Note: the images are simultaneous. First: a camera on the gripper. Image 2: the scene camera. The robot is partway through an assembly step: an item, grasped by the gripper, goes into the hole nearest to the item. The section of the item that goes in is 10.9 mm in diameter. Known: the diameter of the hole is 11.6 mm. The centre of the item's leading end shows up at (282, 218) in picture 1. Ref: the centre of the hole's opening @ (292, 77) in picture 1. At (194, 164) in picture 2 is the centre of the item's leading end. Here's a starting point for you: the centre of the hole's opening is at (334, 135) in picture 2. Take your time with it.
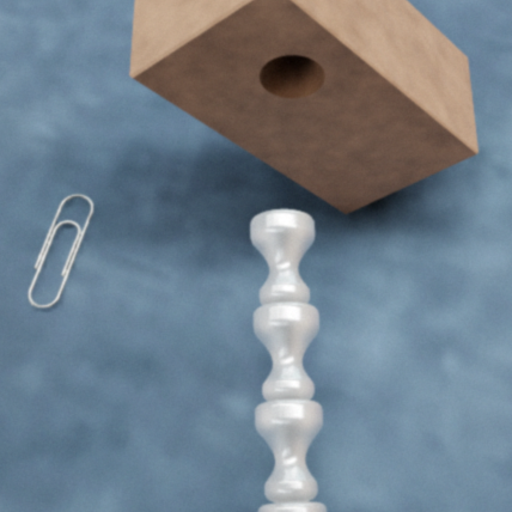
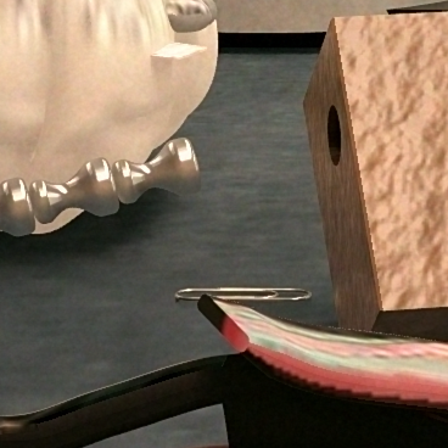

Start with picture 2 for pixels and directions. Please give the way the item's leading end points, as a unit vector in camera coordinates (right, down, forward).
[0.95, -0.24, 0.18]
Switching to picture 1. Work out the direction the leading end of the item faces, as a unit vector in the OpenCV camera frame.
[-0.04, -0.97, 0.25]
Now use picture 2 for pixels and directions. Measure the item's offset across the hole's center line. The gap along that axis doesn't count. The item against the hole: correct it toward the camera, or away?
toward the camera
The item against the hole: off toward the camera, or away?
away
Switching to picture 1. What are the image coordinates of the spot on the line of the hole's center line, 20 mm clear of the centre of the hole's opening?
(294, 171)
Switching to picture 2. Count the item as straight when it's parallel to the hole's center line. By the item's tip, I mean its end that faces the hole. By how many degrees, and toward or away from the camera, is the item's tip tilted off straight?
2 degrees, toward the camera.
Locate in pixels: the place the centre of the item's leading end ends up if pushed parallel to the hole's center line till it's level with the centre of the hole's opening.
(331, 156)
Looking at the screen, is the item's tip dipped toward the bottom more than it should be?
No
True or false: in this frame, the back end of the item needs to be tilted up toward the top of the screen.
True
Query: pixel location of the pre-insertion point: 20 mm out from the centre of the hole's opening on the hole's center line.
(230, 141)
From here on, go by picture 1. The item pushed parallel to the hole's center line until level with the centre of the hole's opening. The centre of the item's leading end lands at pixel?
(280, 93)
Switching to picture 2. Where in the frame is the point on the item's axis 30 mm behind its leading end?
(40, 202)
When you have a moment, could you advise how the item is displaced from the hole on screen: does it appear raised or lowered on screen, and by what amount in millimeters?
Lowered, 3.9 mm
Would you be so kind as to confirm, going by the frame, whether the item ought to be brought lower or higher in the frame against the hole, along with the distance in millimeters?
Higher, 3.9 mm
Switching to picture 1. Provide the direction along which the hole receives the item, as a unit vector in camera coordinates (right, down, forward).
[-0.04, -0.90, 0.43]
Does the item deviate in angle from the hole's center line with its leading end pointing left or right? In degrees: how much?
left, 1 degree
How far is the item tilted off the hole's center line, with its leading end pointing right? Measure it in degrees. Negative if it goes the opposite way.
-1
